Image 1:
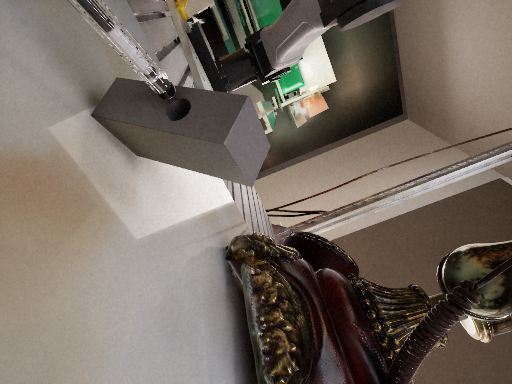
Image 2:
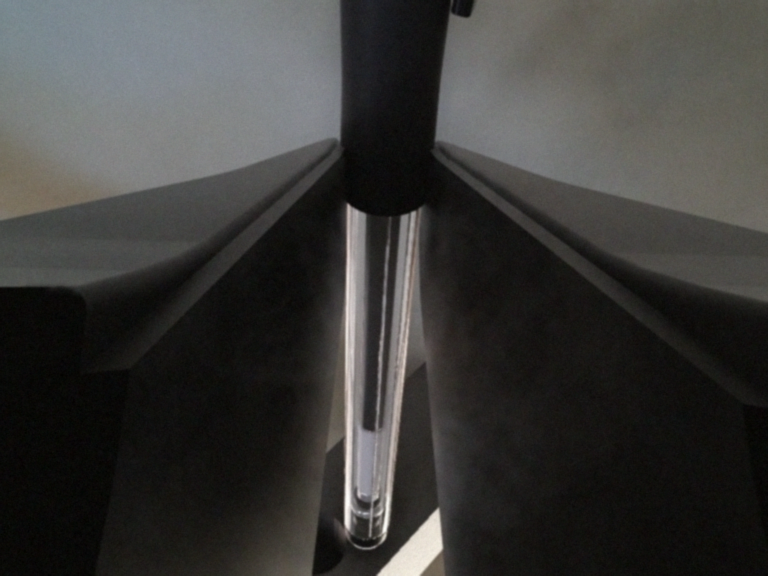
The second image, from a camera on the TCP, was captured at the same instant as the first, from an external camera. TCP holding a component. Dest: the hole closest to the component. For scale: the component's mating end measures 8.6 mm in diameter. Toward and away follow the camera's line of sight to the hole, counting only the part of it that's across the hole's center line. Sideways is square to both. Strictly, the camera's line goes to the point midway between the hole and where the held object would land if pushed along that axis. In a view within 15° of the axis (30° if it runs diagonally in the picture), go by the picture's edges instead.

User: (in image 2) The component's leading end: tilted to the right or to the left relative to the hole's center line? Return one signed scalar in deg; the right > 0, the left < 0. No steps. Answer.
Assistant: 1
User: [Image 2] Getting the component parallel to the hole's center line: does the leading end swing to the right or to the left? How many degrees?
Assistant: Left, 1°
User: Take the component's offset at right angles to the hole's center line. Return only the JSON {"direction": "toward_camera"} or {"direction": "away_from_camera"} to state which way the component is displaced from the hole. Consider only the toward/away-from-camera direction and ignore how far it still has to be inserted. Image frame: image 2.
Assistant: {"direction": "away_from_camera"}
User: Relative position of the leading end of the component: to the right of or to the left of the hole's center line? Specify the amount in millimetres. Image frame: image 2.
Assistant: Right, 10.0 mm
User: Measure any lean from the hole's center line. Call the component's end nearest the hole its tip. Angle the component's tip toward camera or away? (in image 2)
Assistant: away
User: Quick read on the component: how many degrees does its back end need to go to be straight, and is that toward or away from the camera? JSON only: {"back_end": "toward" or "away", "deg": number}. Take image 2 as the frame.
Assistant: {"back_end": "toward", "deg": 5}
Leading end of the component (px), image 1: (169, 93)
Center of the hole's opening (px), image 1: (178, 109)
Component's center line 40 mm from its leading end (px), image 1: (101, 18)
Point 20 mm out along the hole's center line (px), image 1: (153, 75)
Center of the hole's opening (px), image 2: (314, 542)
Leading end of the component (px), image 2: (366, 531)
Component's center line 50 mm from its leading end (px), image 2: (375, 365)
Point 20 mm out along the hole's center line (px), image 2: (312, 497)
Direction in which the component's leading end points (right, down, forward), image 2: [-0.04, 0.72, 0.69]
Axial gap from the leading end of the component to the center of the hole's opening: 1.8 mm
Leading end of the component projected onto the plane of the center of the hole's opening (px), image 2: (365, 535)
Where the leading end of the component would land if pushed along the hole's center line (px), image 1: (171, 96)
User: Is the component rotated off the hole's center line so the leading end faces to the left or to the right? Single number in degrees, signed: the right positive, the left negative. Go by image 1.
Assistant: 5
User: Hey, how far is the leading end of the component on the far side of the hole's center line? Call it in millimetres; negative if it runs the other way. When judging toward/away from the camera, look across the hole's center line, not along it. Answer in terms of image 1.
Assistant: 10.1
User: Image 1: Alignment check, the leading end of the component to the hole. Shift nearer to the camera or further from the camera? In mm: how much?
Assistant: Nearer, 10.1 mm
